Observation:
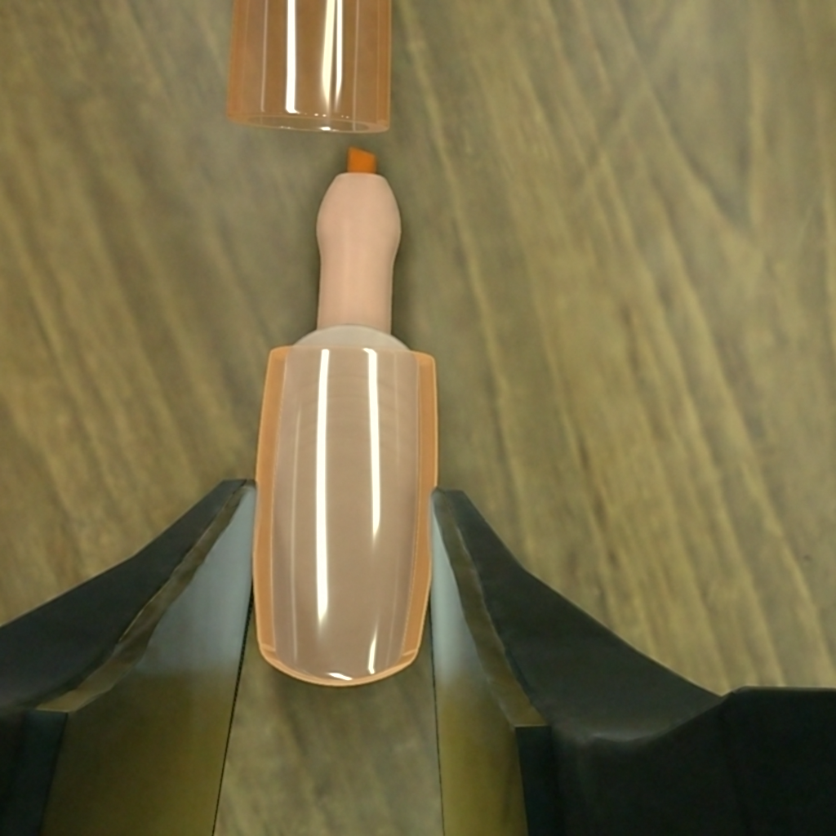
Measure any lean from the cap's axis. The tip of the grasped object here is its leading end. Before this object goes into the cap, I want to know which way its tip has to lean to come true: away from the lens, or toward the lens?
Toward the lens
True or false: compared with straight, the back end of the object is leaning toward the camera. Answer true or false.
true
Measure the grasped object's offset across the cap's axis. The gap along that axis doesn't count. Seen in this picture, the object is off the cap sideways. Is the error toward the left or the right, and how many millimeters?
Toward the right, 9 mm
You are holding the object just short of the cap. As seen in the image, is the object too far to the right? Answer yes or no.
Yes
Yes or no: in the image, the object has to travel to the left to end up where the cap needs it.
Yes
